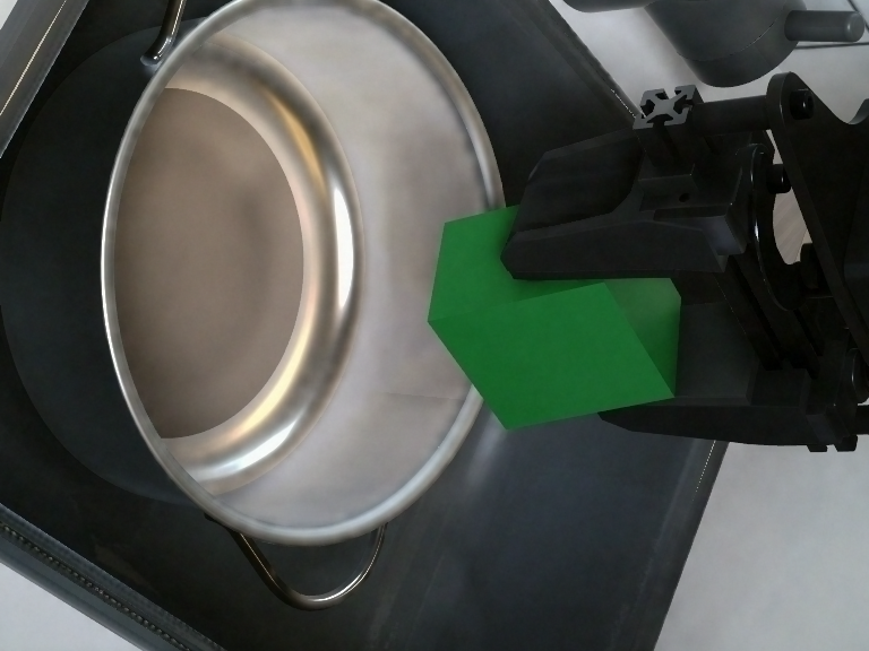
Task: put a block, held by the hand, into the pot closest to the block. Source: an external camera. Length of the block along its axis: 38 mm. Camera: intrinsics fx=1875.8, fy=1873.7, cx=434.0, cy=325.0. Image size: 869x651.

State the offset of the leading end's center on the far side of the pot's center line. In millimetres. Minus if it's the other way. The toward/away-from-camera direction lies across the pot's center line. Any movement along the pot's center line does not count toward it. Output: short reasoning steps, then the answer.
Leading end at [475, 327], pot at [328, 265]
Gap along the axis ≈ 36.4 mm
Pushed straight in, it lands at [351, 321]
Its miss has a component of 24.3 px farther from the camera
Scale that way ≈ 3.26 px/mm
Offset = 24.3 / 3.26 = 7.5 mm
=> 7.5

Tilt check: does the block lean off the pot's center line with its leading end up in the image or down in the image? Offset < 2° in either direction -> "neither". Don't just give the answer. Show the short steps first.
Leading end at [475, 327]
30 mm back along its center line: [609, 297]
If it were straight, that would be at [590, 332]
The difference has a component of 34.7 px up in the image
At about 5.04 px/mm, that's 34.7 / 5.04 = 6.9 mm
Its tail end leans asin(6.9 / 30) = 13° that way, so its leading end points down in the image
=> down

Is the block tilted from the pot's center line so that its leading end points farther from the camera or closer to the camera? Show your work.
If it were straight, the block would be seen about 49° from end-on
It's seen about 66° from end-on
Its tail end leans 66 - 49 = 17° farther from the camera, so its leading end points closer to the camera
=> closer
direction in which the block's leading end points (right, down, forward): [-0.89, 0.20, 0.42]
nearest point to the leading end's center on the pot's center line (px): [453, 267]
